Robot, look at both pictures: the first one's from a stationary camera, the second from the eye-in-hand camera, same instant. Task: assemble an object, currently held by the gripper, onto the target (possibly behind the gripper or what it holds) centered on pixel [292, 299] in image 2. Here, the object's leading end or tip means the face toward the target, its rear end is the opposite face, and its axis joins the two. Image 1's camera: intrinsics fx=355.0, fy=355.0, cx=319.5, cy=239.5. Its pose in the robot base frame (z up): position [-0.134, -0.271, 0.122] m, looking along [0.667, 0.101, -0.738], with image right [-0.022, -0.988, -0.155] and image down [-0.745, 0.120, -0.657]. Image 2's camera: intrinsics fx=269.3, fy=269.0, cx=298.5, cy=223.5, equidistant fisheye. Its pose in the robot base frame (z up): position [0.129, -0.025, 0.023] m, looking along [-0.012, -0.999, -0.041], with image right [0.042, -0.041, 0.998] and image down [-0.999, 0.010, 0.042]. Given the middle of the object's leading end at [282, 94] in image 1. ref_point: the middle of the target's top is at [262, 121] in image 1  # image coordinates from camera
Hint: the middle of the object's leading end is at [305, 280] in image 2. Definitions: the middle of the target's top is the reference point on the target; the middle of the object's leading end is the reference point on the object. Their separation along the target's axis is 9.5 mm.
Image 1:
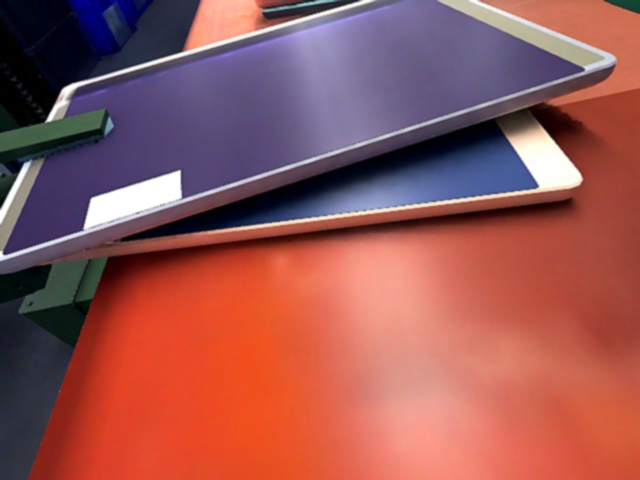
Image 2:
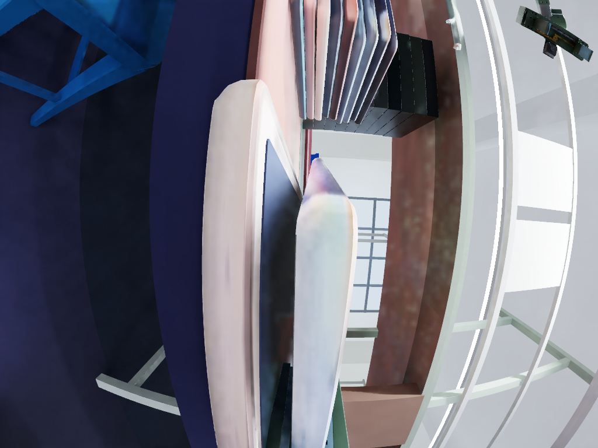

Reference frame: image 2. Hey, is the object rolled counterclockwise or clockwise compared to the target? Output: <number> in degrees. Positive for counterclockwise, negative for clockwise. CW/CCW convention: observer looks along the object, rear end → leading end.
15.3
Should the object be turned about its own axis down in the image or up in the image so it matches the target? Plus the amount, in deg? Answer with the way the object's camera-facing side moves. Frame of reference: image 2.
up, 15.3 deg
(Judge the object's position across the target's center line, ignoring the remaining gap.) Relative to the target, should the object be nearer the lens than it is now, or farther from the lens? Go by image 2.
Nearer
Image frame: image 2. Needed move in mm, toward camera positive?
11 mm
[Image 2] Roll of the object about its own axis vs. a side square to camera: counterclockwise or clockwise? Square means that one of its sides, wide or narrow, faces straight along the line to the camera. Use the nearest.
counterclockwise
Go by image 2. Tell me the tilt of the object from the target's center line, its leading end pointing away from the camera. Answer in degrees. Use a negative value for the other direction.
0.5
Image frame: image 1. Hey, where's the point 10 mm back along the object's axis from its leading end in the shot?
[278, 78]
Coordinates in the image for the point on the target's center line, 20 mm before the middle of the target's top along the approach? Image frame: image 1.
[252, 90]
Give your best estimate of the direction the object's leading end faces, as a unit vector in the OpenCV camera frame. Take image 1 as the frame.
[0.16, 0.66, 0.74]
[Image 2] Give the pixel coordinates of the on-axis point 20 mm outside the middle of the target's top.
[318, 300]
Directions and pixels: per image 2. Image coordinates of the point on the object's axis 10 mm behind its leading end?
[318, 281]
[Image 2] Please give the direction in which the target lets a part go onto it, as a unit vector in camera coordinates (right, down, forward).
[-1.00, -0.04, 0.04]
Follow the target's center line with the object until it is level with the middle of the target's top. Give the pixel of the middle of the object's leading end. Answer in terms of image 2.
[294, 280]
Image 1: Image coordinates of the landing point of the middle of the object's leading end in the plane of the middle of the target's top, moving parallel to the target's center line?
[285, 108]
